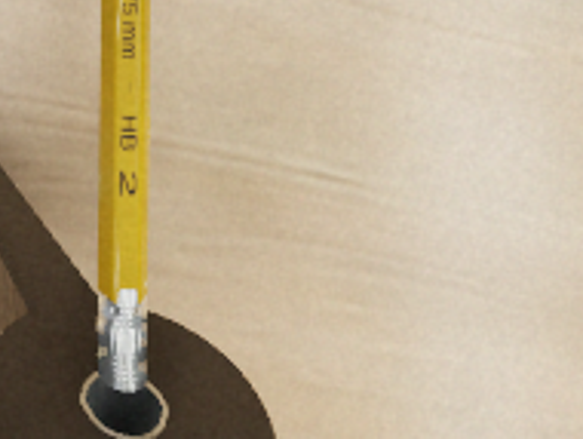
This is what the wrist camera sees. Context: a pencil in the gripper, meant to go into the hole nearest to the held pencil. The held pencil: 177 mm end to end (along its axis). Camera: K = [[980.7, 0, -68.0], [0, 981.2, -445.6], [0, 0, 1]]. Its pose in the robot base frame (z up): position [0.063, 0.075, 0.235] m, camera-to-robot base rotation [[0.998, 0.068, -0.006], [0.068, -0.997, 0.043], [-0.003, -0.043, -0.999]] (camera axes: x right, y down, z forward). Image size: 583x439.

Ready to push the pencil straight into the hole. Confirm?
No. Swing the pencil's tail end 3.0° right and 4.2° to the near side, pivoting on its leading end. Then push it straight in.
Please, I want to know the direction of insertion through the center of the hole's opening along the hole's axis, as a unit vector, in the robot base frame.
[0.00, -1.00, 0.00]
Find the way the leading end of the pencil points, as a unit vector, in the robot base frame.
[0.03, -1.00, 0.08]
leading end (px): (122, 374)
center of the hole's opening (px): (123, 403)
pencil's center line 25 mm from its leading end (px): (123, 201)
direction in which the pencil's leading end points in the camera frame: [-0.03, 0.99, -0.13]
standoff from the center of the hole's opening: 4.7 mm
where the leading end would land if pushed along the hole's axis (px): (120, 405)
